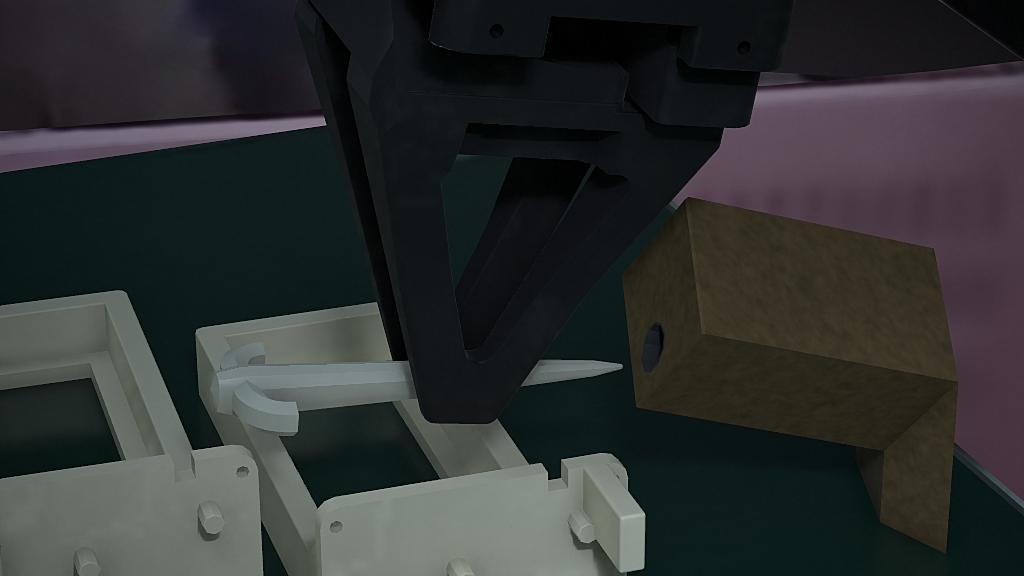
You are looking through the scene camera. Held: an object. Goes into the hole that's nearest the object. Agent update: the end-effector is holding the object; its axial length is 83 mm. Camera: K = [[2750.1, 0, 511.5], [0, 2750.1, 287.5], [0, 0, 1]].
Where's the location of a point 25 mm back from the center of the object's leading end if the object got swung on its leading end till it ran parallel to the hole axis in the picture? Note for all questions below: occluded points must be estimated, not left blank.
(507, 345)
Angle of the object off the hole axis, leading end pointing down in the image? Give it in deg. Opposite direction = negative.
-13.0
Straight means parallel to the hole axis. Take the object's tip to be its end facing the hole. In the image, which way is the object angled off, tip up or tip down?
Tip up
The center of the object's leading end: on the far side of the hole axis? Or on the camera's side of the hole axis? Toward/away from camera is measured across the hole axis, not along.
far side
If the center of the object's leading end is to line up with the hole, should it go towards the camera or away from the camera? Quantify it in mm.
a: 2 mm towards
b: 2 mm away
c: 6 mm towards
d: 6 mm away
c
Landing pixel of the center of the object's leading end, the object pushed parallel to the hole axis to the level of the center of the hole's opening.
(636, 369)
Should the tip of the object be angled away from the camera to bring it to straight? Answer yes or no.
yes
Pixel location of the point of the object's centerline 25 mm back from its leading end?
(502, 373)
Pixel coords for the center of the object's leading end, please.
(621, 366)
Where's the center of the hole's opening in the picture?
(652, 347)
